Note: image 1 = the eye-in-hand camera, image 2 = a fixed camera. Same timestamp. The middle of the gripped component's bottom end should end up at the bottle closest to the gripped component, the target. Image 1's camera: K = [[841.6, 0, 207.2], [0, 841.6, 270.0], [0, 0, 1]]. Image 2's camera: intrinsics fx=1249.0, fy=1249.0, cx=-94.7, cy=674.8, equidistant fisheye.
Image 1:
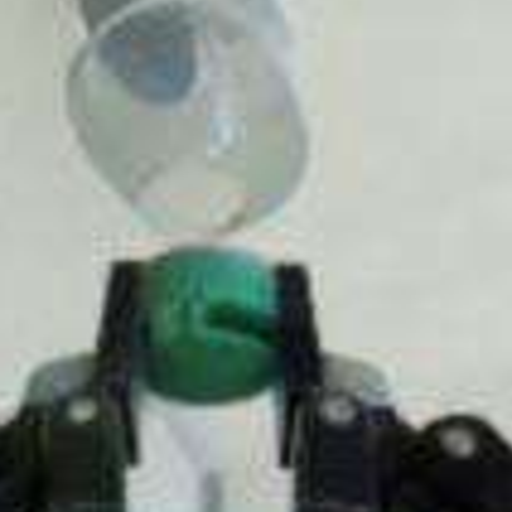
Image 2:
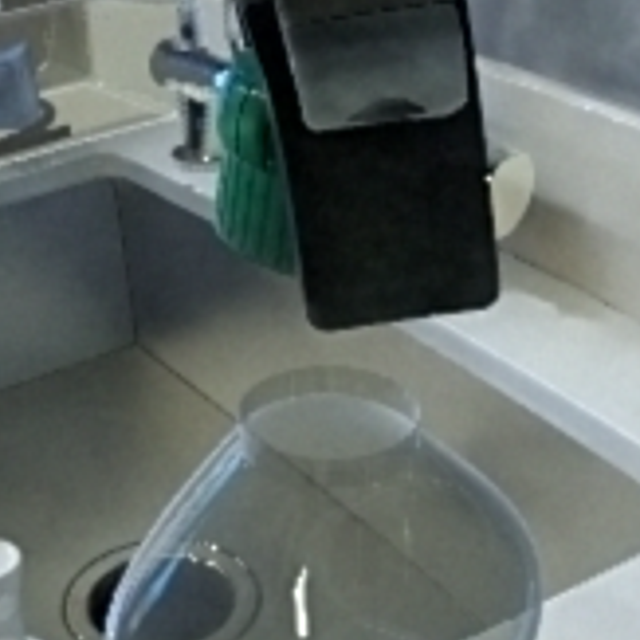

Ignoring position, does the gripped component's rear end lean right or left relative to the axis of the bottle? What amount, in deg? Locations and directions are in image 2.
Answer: right, 11°
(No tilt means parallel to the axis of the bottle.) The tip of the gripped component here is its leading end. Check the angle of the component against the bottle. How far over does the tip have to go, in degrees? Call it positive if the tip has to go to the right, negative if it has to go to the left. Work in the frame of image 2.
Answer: +11°
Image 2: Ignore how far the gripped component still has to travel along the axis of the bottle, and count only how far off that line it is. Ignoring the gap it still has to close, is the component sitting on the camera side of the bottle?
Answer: No
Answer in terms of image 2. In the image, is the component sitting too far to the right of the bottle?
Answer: Yes
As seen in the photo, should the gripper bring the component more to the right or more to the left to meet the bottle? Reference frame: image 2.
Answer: It should bring it more to the left.
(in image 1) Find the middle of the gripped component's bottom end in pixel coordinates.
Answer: (207, 285)
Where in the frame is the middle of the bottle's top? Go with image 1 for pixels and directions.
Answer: (191, 196)
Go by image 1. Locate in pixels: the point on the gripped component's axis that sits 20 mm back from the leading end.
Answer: (206, 372)
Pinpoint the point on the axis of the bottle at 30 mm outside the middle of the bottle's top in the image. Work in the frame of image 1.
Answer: (191, 292)
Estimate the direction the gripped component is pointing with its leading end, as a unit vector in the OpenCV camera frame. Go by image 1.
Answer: [0.00, -0.82, 0.57]
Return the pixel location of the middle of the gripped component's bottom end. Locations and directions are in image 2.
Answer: (335, 237)
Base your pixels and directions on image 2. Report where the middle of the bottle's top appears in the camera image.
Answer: (329, 438)
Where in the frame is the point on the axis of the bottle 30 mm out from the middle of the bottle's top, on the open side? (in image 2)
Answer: (320, 219)
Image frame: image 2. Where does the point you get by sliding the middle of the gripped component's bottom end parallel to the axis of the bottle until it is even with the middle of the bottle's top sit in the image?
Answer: (342, 424)
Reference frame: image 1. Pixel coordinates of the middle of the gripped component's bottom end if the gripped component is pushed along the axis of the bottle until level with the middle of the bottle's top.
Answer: (205, 203)
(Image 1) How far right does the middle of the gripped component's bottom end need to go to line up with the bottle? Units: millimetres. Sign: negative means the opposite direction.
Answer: -3.2
